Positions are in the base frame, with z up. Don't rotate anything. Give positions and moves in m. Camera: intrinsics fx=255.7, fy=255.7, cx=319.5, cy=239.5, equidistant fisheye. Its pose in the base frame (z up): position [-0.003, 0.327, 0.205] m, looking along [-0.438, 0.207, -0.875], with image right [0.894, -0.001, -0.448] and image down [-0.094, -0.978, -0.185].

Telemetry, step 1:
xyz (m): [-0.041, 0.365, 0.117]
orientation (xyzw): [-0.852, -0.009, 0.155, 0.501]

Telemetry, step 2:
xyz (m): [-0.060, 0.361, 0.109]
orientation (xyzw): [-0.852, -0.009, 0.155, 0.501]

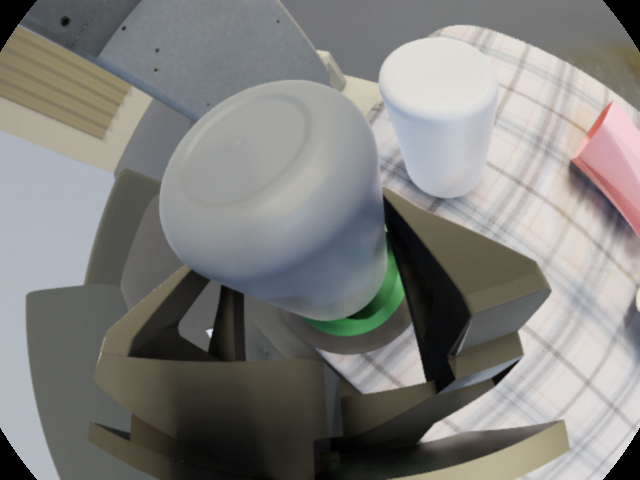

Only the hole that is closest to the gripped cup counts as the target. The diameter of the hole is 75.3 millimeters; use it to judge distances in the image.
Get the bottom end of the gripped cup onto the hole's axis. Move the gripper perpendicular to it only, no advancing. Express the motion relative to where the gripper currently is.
[0.003, -0.003, 0.000]

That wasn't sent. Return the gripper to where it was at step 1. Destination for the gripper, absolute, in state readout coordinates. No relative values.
[-0.041, 0.365, 0.117]
